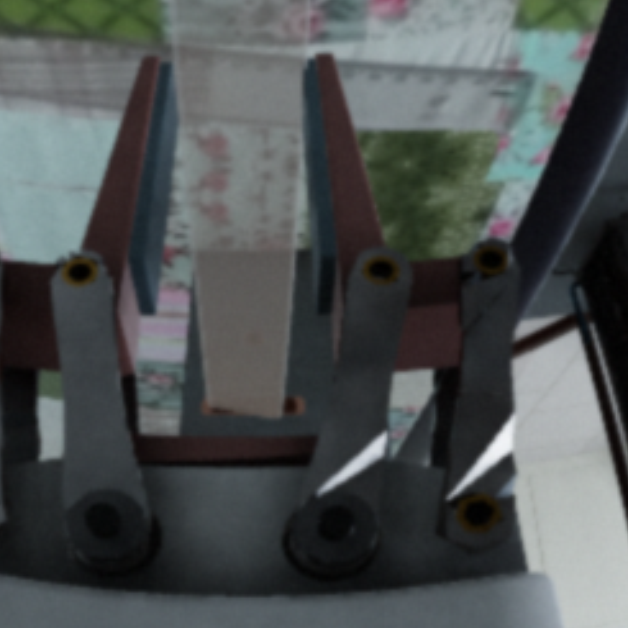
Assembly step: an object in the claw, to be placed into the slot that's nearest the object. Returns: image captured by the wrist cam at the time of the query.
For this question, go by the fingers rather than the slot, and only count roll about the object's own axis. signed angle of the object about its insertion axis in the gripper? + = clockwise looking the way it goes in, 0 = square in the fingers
+13°
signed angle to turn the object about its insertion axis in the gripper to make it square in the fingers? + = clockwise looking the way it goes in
-13°
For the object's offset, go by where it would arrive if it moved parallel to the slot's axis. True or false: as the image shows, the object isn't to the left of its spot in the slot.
False
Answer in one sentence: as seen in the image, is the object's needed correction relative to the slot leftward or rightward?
Its needed correction is rightward.
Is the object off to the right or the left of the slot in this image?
The left
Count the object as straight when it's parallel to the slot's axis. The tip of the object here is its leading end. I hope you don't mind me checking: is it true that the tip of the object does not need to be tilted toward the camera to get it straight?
Yes
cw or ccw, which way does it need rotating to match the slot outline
ccw
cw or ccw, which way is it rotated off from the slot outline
cw
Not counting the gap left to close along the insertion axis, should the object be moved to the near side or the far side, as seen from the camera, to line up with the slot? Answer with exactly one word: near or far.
far
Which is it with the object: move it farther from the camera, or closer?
Move it farther from the camera, 2.8 mm.
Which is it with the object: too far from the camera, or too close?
Too close to the camera, 2.8 mm.
